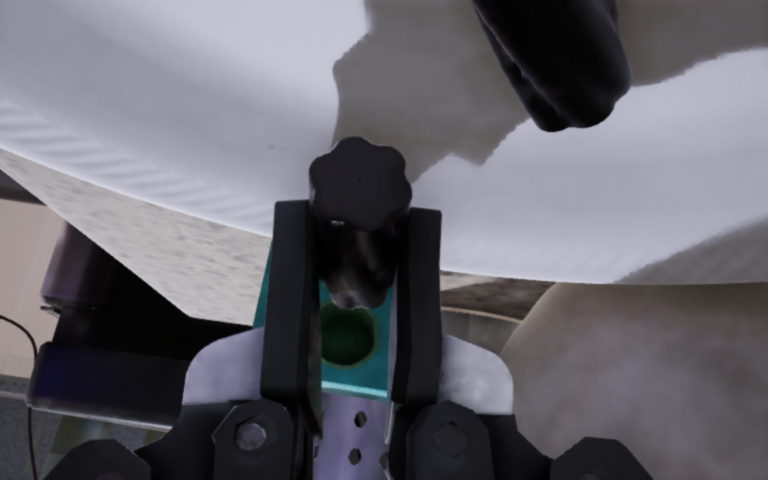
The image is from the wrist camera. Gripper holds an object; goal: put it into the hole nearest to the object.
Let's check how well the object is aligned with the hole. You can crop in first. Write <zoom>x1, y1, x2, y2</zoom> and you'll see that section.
<zoom>180, 120, 500, 440</zoom>
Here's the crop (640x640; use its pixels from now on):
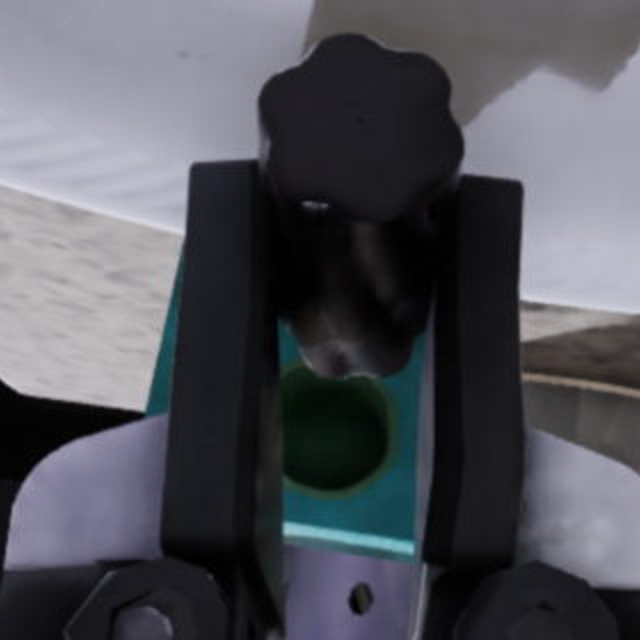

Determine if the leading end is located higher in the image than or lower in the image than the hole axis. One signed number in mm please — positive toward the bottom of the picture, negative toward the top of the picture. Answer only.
-4.0

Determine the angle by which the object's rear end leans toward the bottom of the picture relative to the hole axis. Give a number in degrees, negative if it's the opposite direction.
-4
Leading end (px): (354, 313)
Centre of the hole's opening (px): (326, 425)
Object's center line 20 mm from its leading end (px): (351, 236)
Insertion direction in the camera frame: [-0.02, 0.34, 0.94]
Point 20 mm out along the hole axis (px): (319, 390)
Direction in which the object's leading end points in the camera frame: [-0.03, 0.40, 0.92]
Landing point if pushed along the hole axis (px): (359, 395)
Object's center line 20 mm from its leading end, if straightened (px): (349, 250)
